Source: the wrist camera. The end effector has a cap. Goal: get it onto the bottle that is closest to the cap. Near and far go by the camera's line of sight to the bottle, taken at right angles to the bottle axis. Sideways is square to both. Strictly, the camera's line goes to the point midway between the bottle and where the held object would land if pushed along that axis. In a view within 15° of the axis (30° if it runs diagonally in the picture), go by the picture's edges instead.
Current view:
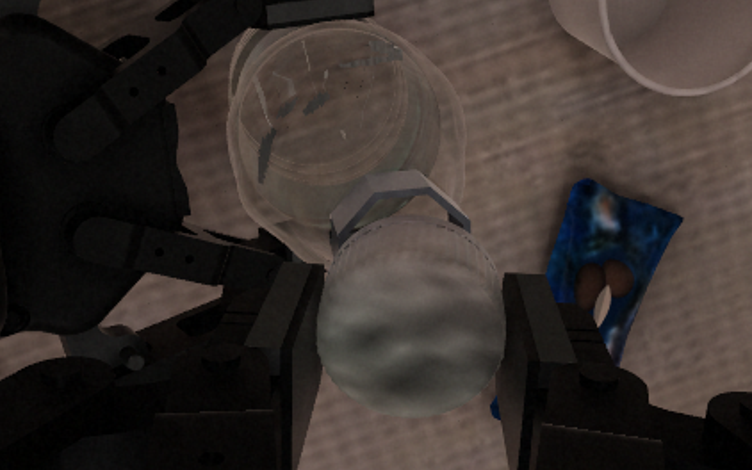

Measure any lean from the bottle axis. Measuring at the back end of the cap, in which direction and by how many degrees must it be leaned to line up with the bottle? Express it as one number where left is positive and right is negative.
-13.1°
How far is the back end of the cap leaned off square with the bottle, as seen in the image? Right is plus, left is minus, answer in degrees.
-13.1°
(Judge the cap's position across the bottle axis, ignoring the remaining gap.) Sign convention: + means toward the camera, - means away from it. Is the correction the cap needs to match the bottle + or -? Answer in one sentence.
The correction is +.
